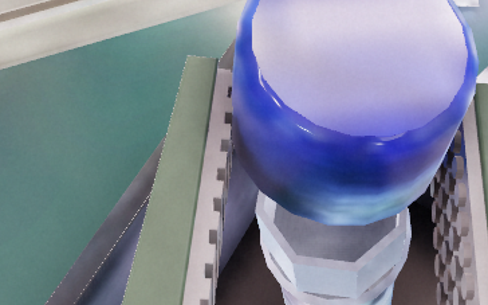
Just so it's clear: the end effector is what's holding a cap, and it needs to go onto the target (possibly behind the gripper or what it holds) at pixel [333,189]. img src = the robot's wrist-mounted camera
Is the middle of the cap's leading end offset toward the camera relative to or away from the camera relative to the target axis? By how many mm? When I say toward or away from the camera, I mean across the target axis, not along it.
Away, 1.5 mm
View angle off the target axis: 20°
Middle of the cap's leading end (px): (337, 117)
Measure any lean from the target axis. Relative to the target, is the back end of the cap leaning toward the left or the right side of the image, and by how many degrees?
Toward the right side, 9 degrees
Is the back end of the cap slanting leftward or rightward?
It slants rightward.
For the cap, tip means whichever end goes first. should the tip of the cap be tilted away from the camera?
yes
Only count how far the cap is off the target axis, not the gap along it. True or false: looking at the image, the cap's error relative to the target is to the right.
True
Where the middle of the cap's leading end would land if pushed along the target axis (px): (339, 180)
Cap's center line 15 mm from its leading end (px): (352, 63)
